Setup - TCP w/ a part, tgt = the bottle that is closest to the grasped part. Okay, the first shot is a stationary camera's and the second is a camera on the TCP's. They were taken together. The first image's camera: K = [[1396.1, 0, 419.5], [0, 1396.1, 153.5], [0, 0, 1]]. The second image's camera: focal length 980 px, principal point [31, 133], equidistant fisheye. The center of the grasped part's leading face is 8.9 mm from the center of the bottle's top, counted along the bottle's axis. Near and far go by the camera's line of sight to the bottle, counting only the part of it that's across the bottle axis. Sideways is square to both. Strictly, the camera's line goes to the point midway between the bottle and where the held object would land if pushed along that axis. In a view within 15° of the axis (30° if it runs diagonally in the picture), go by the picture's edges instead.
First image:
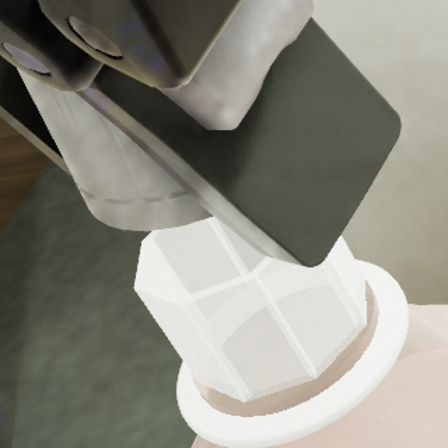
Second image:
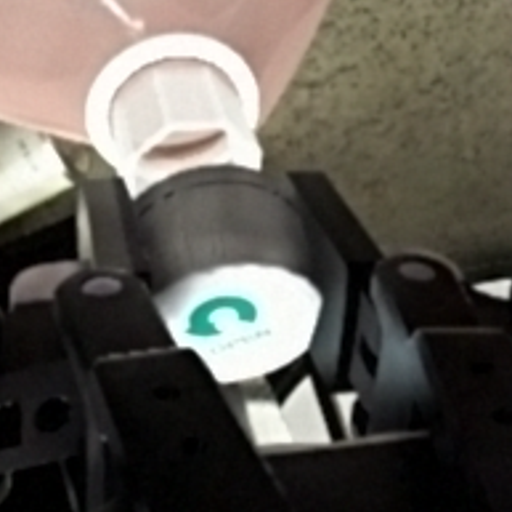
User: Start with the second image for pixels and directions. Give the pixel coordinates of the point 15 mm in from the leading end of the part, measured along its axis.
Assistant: [222, 300]
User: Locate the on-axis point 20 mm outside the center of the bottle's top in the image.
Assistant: [215, 257]
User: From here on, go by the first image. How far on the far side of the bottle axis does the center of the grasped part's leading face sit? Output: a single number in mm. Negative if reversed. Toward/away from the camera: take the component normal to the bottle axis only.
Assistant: 3
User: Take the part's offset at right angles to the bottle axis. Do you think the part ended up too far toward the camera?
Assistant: No
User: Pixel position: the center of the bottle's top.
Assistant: [222, 231]
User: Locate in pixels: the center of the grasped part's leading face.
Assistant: [207, 151]
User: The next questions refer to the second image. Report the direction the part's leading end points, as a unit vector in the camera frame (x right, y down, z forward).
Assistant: [-0.01, -0.65, 0.76]
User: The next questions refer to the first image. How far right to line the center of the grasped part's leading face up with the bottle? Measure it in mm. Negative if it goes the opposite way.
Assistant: -3
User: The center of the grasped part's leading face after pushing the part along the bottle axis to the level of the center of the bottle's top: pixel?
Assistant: [239, 205]
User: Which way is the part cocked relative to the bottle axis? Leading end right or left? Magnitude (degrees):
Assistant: 6 degrees left
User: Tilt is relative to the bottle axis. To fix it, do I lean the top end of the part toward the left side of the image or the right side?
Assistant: Left side
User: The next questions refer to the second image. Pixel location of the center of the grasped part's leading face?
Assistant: [208, 232]
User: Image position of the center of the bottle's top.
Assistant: [192, 179]
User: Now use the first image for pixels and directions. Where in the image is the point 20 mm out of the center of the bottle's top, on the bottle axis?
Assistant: [144, 106]
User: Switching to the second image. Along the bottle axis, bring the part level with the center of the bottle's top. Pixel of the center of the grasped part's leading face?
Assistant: [199, 199]
